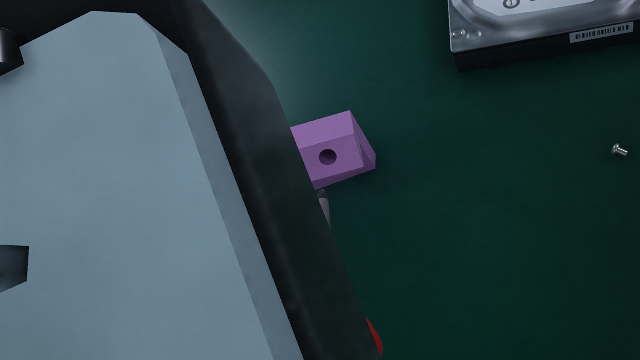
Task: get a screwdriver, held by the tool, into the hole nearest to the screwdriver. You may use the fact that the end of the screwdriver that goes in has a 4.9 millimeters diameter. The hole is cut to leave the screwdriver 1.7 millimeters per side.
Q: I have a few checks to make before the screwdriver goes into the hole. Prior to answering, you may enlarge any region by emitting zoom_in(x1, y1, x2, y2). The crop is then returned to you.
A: zoom_in(280, 110, 380, 210)
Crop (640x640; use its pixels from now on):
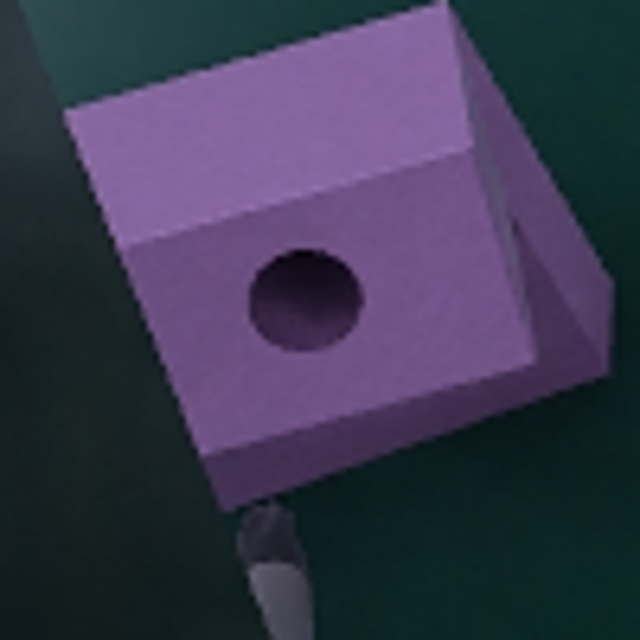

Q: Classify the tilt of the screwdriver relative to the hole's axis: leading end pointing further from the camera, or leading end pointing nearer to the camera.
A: Further

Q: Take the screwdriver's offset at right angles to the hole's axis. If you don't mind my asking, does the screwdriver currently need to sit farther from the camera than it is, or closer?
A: closer

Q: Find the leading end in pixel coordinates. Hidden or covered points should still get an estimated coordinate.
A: [268, 510]

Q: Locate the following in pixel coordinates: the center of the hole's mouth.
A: [305, 301]

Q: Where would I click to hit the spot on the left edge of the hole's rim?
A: [247, 305]

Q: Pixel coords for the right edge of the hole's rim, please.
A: [362, 297]

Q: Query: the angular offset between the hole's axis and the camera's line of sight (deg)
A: 25.8

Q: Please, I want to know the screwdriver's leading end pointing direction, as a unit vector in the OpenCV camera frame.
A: [-0.01, -0.38, 0.93]

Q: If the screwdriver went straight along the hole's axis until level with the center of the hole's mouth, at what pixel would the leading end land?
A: [260, 365]

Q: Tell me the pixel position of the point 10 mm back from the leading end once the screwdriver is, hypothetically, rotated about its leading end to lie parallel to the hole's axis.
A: [272, 583]
